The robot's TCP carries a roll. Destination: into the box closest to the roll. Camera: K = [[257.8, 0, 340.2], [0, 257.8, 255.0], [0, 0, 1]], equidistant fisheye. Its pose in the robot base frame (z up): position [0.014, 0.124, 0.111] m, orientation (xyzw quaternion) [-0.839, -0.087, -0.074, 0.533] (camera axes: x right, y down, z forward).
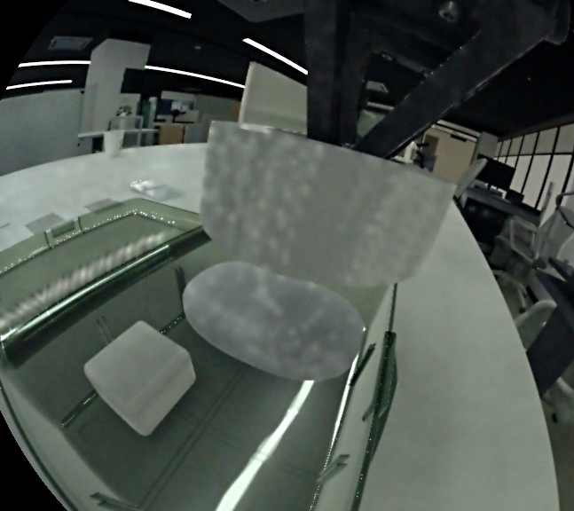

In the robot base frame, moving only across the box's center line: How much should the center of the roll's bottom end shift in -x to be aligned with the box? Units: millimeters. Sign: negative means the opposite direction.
26.2
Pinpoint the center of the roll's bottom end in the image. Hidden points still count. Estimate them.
(320, 216)
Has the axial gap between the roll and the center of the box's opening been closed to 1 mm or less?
No
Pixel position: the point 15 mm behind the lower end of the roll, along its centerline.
(334, 165)
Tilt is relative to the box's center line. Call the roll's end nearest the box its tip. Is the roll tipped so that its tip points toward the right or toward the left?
Its tip points toward the left.
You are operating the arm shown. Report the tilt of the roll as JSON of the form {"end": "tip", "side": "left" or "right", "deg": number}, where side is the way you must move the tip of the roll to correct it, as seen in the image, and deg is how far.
{"end": "tip", "side": "right", "deg": 3}
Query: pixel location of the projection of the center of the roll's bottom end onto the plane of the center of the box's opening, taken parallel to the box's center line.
(300, 319)
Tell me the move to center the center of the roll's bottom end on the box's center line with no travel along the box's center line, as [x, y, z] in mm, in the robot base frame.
[-26.2, -3.9, 0.0]
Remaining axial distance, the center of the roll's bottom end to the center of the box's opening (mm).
37.6 mm
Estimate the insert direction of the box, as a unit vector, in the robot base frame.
[0.00, 0.00, -1.00]
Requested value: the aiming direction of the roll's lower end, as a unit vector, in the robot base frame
[-0.05, 0.01, -1.00]
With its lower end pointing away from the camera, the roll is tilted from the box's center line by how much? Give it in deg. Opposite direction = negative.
1
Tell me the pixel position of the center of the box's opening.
(226, 307)
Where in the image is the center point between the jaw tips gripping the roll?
(335, 180)
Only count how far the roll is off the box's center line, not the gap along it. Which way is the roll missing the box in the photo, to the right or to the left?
It's missing it to the right.
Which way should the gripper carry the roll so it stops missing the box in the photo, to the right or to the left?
It should carry it to the left.
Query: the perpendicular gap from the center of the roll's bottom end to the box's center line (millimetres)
26.5
